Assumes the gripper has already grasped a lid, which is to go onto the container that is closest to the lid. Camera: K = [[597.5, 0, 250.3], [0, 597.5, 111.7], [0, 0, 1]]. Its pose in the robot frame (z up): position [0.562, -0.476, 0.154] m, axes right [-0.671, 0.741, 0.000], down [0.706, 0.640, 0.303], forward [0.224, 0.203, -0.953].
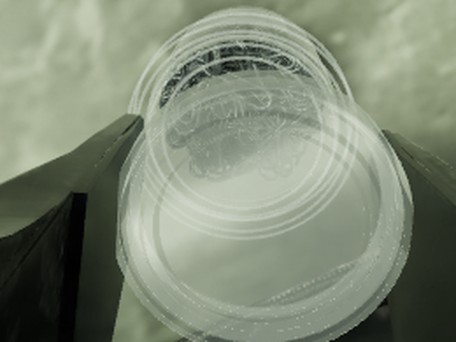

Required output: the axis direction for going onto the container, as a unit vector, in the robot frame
[0.00, 0.00, -1.00]
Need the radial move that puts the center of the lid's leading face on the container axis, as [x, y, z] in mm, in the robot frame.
[-0.8, -6.5, 0.0]
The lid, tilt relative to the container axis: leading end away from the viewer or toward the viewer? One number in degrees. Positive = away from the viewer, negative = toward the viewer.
0
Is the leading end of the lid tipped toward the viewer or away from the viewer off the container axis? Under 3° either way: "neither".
neither
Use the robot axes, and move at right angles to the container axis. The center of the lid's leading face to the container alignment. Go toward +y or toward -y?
-y
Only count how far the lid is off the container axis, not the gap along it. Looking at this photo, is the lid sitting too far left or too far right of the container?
It's sitting too far right.
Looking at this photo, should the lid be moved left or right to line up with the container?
It should be moved left.
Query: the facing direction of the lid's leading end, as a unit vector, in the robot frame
[0.01, 0.00, -1.00]
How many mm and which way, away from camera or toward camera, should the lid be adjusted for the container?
4.9 mm toward the camera.
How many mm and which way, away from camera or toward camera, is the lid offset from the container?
4.9 mm away from the camera.
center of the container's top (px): (242, 137)
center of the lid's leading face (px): (261, 203)
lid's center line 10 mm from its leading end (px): (261, 226)
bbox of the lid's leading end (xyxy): [122, 69, 399, 320]
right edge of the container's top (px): (338, 137)
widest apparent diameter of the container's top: 191 px
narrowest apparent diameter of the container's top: 178 px
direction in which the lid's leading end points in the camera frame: [0.00, -0.30, 0.95]
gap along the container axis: 27.9 mm
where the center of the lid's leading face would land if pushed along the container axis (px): (259, 155)
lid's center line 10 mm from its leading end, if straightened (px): (261, 226)
